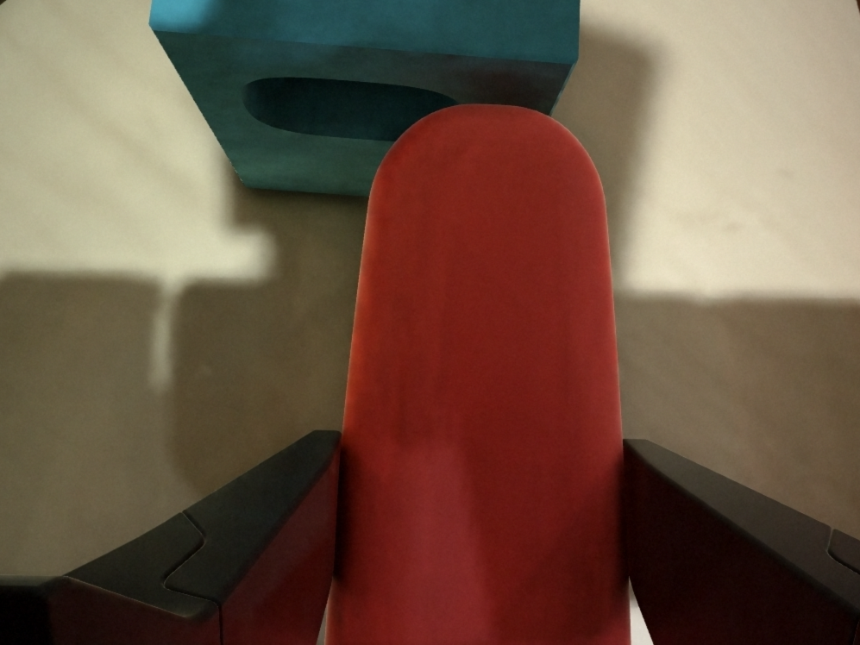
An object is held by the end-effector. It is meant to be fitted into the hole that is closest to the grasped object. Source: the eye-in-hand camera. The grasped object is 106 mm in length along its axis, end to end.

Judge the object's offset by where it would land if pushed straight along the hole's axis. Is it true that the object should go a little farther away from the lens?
Yes
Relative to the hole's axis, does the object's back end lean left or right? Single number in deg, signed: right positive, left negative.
2
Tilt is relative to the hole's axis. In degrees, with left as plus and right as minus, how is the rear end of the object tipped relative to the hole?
-2°
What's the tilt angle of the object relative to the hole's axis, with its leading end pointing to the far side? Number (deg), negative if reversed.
-3
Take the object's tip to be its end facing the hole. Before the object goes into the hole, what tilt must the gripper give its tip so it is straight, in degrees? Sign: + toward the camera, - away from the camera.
-3°
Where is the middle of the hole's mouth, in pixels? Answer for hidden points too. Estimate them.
(354, 112)
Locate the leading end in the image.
(487, 114)
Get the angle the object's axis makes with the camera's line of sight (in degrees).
68°
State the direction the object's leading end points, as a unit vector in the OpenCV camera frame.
[0.03, -0.99, 0.12]
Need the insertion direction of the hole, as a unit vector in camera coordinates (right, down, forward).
[0.06, -0.98, 0.17]
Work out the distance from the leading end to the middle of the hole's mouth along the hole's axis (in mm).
3.5 mm
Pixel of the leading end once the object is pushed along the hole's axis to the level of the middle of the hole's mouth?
(488, 93)
